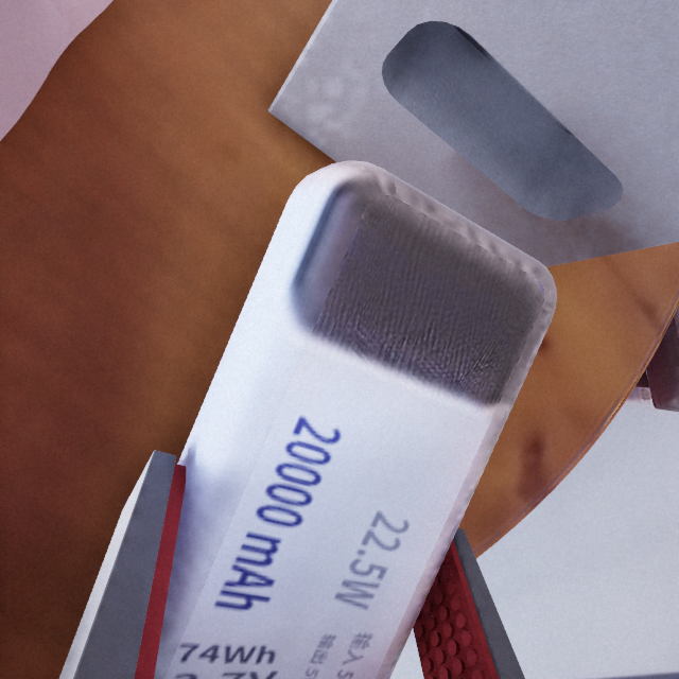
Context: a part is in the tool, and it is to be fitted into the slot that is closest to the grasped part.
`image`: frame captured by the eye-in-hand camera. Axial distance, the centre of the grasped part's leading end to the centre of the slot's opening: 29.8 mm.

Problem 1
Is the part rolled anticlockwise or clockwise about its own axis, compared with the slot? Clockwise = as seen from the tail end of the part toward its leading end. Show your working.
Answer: Across its leading end, its midline runs from (344, 157) to (528, 265)
Matched to the slot, that would run from (342, 158) to (531, 265)
So it's rolled about 2° clockwise
Answer: clockwise
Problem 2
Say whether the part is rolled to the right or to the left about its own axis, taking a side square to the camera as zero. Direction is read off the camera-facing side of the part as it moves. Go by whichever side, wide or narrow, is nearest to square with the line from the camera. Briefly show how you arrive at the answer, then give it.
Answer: Across its leading end, its midline runs from (344, 157) to (528, 265)
Square to the camera, that would run from (336, 173) to (559, 262)
So it's rolled about 29° to the right
Answer: right
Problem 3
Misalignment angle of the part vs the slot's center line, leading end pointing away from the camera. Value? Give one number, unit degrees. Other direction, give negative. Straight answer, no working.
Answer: -14
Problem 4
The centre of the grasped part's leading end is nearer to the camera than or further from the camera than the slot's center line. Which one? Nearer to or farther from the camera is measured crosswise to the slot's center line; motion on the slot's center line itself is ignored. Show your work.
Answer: Leading end at (445, 216), slot at (502, 137)
Gap along the axis ≈ 29.8 mm
Pushed straight in, it lands at (490, 119)
Its miss has a component of 12.7 px nearer to the camera
Scale that way ≈ 2.79 px/mm
Offset = 12.7 / 2.79 = 4.6 mm
Answer: nearer
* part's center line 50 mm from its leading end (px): (363, 405)
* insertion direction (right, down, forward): [0.43, -0.88, 0.20]
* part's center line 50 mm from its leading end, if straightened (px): (357, 404)
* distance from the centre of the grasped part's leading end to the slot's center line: 6.5 mm
